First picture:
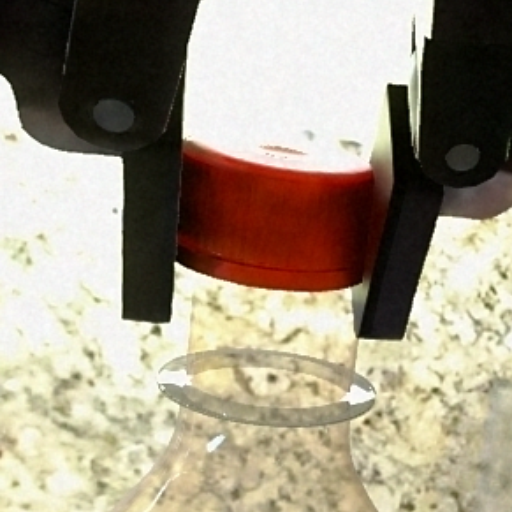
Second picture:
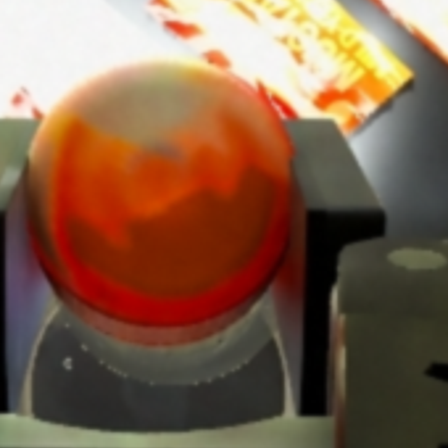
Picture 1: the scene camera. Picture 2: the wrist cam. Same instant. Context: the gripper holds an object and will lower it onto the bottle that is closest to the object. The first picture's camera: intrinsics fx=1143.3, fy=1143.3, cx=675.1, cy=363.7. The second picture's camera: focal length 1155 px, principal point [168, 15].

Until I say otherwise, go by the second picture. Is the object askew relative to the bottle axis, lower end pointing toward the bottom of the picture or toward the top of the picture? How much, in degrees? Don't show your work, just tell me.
up, 3°

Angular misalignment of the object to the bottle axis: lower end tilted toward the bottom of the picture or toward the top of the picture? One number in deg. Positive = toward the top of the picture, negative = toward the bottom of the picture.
3

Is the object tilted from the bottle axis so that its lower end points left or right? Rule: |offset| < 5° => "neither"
neither

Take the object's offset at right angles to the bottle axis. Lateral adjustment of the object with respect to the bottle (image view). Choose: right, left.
Right

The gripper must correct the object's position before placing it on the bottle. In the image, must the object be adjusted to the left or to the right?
To the right

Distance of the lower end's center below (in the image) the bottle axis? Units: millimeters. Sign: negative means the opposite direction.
0

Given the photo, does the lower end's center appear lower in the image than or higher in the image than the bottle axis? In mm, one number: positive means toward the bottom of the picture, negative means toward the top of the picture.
0
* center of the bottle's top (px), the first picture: [270, 379]
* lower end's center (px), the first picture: [270, 260]
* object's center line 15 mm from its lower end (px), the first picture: [281, 165]
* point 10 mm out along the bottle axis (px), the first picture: [277, 319]
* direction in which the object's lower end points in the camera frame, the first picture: [-0.22, 0.92, 0.31]
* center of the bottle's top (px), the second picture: [173, 253]
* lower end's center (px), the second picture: [160, 215]
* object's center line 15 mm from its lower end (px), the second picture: [161, 186]
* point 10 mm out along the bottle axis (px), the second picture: [175, 235]
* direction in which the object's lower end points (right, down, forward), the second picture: [-0.02, 0.36, 0.93]
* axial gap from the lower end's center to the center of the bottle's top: 19 mm
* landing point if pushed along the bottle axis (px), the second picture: [158, 251]
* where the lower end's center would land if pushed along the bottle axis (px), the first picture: [257, 378]

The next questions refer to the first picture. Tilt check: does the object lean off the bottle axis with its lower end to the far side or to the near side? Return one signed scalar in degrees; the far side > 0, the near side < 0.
3
